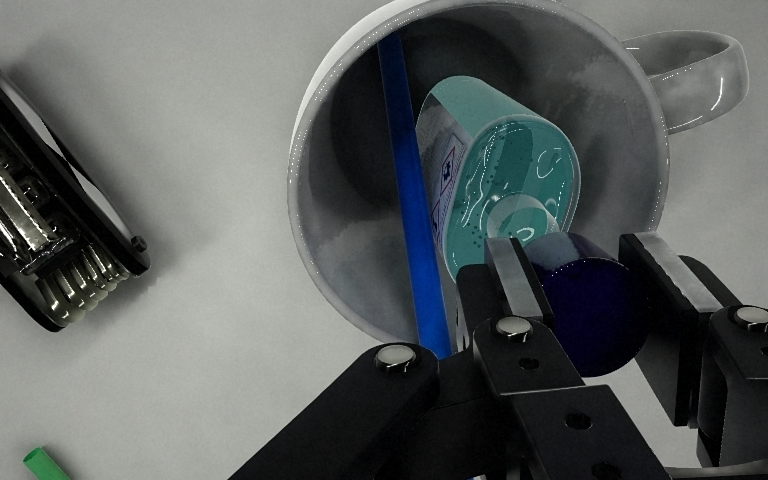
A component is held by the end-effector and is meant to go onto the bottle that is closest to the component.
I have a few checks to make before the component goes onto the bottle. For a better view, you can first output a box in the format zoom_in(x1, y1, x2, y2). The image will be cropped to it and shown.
zoom_in(380, 160, 660, 440)
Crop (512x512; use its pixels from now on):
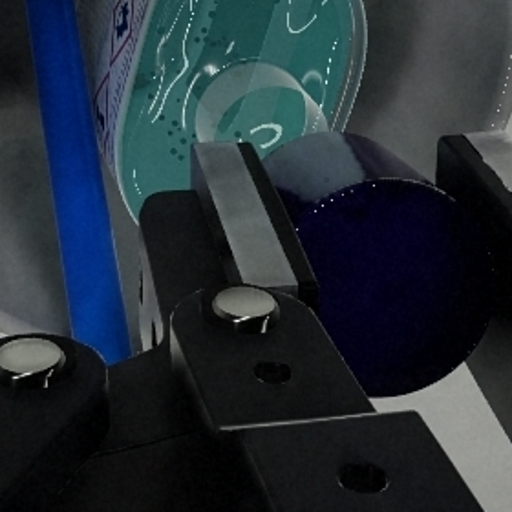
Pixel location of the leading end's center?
[326, 224]
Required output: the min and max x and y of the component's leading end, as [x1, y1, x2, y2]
[231, 131, 422, 314]
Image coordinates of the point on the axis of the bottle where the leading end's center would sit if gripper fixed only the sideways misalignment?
[302, 188]
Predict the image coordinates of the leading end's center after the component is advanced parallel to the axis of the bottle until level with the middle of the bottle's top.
[270, 150]
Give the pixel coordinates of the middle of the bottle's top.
[248, 118]
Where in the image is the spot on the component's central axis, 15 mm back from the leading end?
[357, 260]
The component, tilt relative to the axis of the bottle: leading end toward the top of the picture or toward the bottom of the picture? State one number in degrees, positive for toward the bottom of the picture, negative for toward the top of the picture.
7
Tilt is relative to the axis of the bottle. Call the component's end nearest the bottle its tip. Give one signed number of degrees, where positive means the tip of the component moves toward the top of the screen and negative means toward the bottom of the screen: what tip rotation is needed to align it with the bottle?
7
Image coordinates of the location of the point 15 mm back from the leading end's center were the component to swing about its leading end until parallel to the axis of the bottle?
[367, 276]
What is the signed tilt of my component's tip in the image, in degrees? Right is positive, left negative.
5°
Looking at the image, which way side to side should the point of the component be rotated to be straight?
Left
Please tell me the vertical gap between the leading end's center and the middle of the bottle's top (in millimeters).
26.5 mm
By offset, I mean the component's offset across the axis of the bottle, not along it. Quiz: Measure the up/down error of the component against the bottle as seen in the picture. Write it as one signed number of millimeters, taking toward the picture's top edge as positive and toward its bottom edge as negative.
-4.5 mm
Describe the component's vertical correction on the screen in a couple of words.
Move it up
